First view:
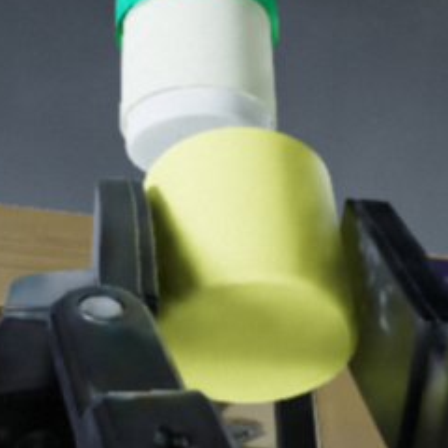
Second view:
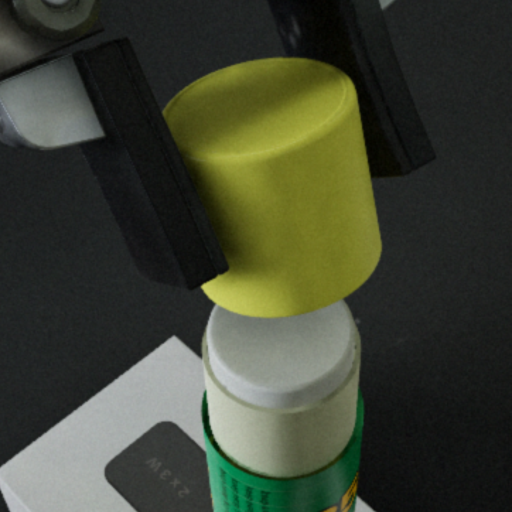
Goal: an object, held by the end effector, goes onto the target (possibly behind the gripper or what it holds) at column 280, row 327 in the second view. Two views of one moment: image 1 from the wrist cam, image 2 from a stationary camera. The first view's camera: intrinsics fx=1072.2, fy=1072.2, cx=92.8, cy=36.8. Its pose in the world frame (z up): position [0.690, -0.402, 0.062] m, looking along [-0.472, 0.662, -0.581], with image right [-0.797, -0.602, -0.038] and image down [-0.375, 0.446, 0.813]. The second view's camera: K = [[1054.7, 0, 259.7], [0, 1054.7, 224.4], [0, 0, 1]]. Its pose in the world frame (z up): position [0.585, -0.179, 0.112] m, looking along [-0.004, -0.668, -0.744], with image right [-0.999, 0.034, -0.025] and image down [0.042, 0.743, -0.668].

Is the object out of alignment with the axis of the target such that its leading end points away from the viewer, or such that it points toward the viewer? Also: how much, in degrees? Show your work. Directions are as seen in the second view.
If it were straight, the object would be seen about 40° from end-on
It's seen about 53° from end-on
Its rear end leans 53 - 40 = 13° away from the viewer, so its leading end points toward the viewer
Answer: 13° toward
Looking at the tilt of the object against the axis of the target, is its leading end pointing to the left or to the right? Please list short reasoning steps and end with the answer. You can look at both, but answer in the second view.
Leading end at [289, 256]
20 mm back along its center line: [266, 154]
If it were straight, that would be at [288, 170]
The difference has a component of 22.1 px to the left
At about 6.63 px/mm, that's 22.1 / 6.63 = 3.3 mm
Its rear end leans asin(3.3 / 20) = 9° that way, so its leading end points to the right
Answer: right
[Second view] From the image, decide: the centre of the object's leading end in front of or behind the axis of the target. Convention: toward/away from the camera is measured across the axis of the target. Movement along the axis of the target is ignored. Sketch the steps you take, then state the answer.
The second view: leading end at [289, 256], target at [280, 327]
The first view: leading end at [235, 194], target at [198, 151]
Let g be the gap along the axis, d the offset away from the second view's camera, and s the offset to the right in the second view
s ≈ 1.5 mm
In the second view it looks 11.5 mm out along the axis: 0.59 g + 0.81 d - 0.01 s = 11.5
In the first view it looks 6.9 mm out along the axis: 0.87 g - 0.35 d + 0.35 s = 6.9
Solving: g = 10.1 mm, d = 6.9 mm
Answer: behind
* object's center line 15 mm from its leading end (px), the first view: [243, 267]
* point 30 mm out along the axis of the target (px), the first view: [202, 321]
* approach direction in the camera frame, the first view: [0.04, -0.81, 0.58]
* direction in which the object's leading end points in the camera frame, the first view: [0.03, -0.62, 0.78]
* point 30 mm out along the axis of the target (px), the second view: [278, 204]
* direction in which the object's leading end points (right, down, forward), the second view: [0.19, 0.80, 0.57]
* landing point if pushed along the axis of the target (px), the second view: [289, 294]
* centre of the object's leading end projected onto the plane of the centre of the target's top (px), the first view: [233, 140]
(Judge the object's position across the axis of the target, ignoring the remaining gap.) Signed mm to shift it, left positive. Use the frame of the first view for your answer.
5.9 mm
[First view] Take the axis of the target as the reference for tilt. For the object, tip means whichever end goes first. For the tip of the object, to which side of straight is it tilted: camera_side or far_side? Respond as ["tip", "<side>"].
["tip", "far_side"]
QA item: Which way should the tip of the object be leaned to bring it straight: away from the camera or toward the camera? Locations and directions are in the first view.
The tip should be leaned 16° toward the camera.
